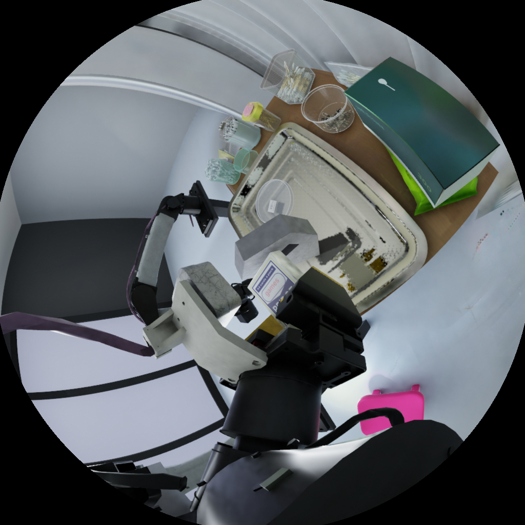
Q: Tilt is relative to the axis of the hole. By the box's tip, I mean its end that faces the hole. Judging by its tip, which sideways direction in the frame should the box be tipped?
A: Right
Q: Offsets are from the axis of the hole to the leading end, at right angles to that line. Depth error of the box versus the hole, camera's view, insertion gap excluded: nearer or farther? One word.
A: nearer
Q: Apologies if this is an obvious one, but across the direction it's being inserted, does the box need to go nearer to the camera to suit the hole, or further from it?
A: further
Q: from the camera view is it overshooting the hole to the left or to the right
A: to the left
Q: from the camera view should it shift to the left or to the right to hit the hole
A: to the right
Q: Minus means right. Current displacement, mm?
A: 23.0 mm
